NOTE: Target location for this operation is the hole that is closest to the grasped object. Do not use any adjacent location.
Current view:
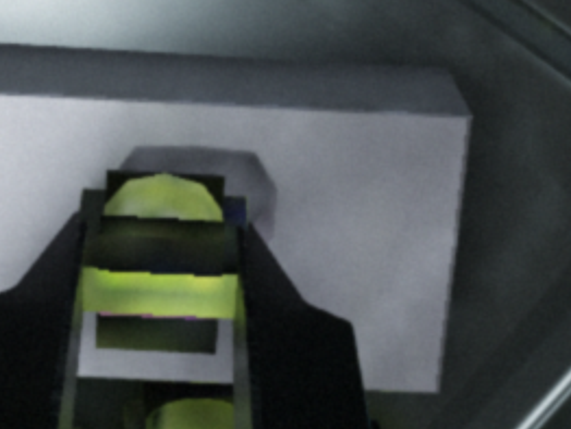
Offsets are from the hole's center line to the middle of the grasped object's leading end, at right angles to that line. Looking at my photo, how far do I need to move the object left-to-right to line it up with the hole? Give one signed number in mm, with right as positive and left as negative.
+4.2 mm
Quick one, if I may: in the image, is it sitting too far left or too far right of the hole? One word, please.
left
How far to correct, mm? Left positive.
-4.2 mm
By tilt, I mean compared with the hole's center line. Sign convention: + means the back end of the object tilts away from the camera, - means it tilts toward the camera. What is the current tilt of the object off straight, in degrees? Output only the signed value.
+10
